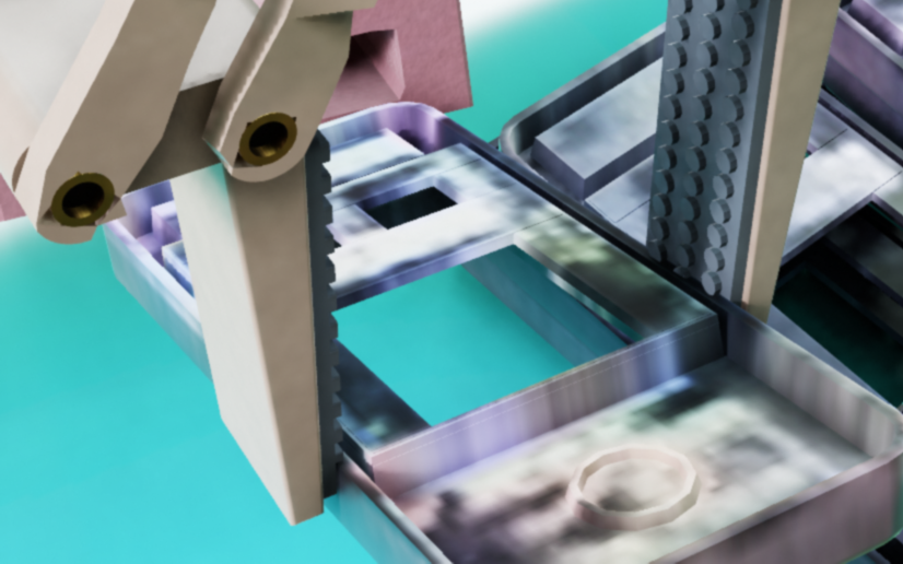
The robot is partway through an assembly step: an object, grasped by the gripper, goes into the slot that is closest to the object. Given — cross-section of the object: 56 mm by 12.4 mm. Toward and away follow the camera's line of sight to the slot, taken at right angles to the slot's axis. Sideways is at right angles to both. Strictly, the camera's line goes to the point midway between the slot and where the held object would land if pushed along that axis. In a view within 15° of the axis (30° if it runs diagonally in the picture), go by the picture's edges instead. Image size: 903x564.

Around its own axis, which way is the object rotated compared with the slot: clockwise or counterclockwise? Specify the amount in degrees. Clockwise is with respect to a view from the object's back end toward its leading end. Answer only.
0 degrees
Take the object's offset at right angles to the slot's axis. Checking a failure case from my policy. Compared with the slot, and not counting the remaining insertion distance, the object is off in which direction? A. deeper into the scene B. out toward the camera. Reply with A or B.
A
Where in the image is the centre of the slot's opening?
[232, 102]
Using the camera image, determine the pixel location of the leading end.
[261, 179]
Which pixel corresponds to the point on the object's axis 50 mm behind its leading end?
[403, 298]
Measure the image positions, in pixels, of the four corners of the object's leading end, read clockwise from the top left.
[105, 196], [394, 99], [405, 164], [121, 263]
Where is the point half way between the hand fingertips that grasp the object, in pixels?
[501, 385]
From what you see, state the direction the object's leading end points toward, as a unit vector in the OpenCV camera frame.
[-0.51, -0.34, 0.79]
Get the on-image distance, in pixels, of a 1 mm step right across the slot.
6.3
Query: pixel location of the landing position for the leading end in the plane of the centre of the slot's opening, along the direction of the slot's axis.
[246, 151]
